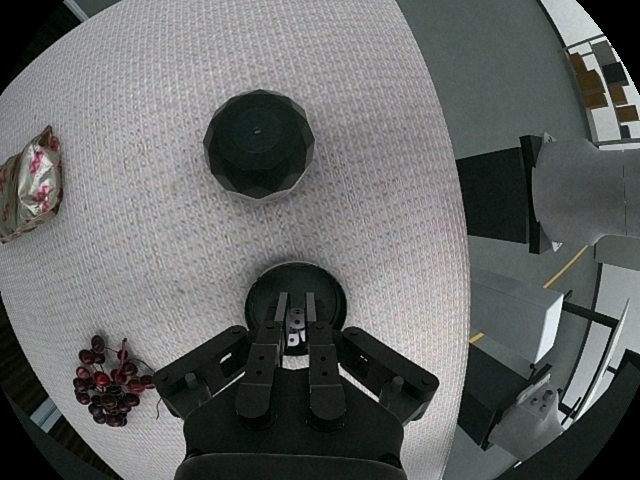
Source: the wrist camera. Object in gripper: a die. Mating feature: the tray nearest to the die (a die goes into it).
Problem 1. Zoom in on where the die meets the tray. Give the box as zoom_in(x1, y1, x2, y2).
zoom_in(200, 230, 400, 430)
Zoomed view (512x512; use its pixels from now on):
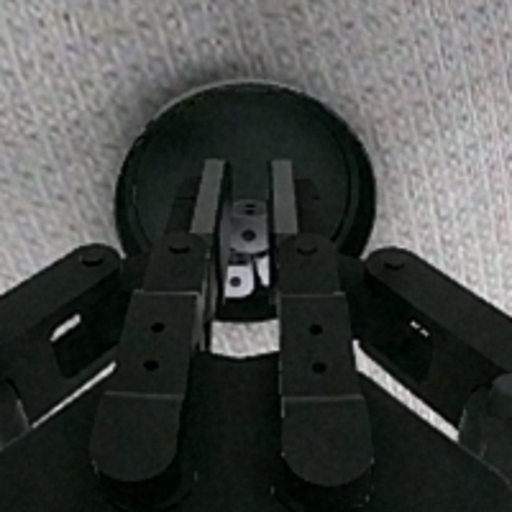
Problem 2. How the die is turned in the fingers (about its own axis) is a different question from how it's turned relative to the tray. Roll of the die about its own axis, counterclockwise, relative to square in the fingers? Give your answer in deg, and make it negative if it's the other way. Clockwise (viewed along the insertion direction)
-2
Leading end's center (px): (250, 217)
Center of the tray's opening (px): (248, 213)
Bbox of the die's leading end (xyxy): [230, 199, 269, 234]
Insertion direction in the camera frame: [-0.20, -0.12, 0.97]
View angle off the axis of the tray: 25 deg
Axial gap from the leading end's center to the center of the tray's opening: 1.4 mm
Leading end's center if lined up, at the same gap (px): (249, 215)
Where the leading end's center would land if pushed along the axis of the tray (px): (249, 215)
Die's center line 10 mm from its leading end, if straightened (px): (254, 231)
